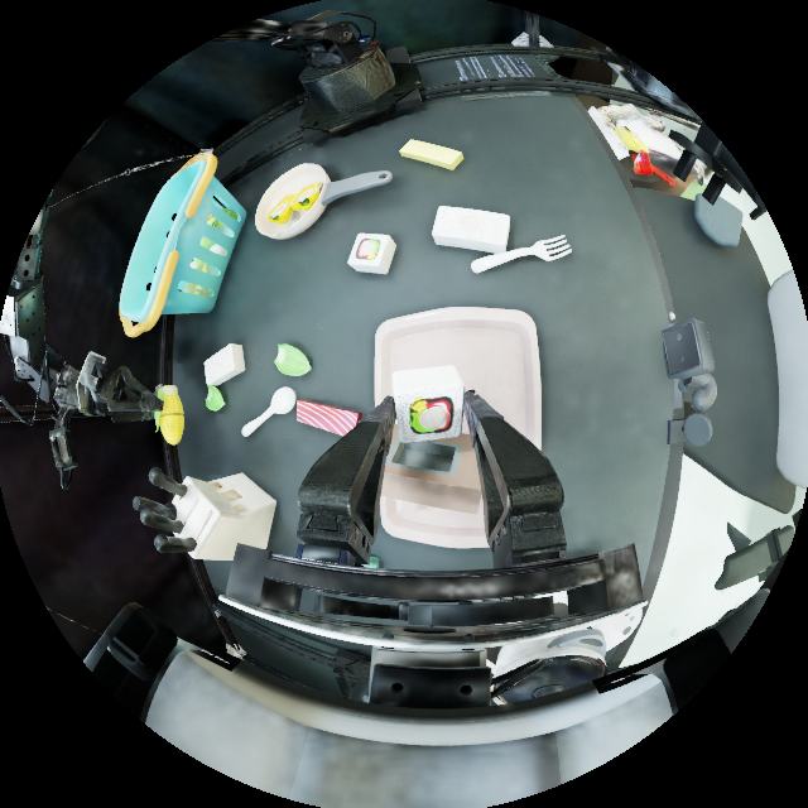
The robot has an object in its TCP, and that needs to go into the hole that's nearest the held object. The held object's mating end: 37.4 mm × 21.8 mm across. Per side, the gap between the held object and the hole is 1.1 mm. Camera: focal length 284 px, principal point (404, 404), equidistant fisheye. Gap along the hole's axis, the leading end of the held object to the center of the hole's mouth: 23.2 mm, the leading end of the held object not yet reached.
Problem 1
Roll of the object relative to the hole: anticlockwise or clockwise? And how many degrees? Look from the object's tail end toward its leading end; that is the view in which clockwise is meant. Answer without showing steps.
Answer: 23.0° anticlockwise
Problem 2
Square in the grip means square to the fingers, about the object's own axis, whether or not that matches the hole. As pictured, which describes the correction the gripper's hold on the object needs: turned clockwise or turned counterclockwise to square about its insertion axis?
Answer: It needs to be turned clockwise.
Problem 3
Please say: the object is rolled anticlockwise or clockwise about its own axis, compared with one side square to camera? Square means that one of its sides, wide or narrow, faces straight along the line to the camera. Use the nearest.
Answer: Anticlockwise
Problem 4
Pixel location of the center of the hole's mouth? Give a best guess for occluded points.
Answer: (424, 454)
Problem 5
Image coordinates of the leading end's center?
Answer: (428, 430)
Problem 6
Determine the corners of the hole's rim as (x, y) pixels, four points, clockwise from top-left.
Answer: (401, 438), (456, 446), (449, 472), (390, 462)
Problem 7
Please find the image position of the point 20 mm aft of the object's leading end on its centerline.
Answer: (428, 404)
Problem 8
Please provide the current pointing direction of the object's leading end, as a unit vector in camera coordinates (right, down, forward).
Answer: [0.07, 0.81, 0.58]
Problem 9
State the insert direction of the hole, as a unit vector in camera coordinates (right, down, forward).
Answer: [0.08, 0.81, 0.59]
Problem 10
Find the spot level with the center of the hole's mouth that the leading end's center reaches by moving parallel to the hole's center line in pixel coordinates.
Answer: (429, 456)
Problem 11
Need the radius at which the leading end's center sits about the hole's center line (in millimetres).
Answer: 3.8
